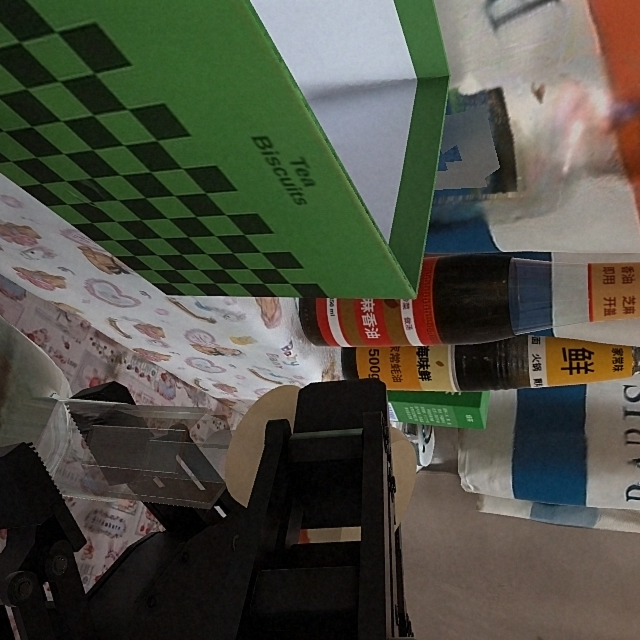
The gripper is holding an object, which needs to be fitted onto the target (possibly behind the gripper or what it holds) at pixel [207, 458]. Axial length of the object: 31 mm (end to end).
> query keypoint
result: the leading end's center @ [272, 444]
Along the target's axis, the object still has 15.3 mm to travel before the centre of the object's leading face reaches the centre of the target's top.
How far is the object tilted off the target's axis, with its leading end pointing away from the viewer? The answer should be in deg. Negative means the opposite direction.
9
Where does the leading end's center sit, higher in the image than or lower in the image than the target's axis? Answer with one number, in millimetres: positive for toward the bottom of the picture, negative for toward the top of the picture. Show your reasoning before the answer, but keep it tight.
Leading end at [272, 444], target at [207, 458]
Gap along the axis ≈ 15.3 mm
Pushed straight on, it lands at [218, 441]
Its miss has a component of 17.7 px toward the top of the picture
Scale that way ≈ 4.21 px/mm
Offset = 17.7 / 4.21 = 4.2 mm
So: -4.2
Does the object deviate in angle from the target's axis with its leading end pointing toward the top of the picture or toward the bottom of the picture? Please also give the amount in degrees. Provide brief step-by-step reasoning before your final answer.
Leading end at [272, 444]
10 mm back along its center line: [303, 461]
If it were straight, that would be at [310, 447]
The difference has a component of 15.3 px toward the bottom of the picture
At about 4.49 px/mm, that's 15.3 / 4.49 = 3.4 mm
Its tail end leans asin(3.4 / 10) = 20° that way, so its leading end points toward the top of the picture
So: Up, 20 degrees
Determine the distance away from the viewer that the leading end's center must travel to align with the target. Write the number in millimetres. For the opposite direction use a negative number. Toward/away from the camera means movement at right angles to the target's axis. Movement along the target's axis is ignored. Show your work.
Leading end at [272, 444], target at [207, 458]
Gap along the axis ≈ 15.3 mm
Pushed straight on, it lands at [218, 441]
Its miss has a component of 8.3 px away from the viewer
Scale that way ≈ 2.31 px/mm
Offset = 8.3 / 2.31 = 3.6 mm
So: -3.6
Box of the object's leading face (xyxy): [224, 384, 312, 504]
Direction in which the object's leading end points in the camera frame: [-0.77, -0.27, 0.58]
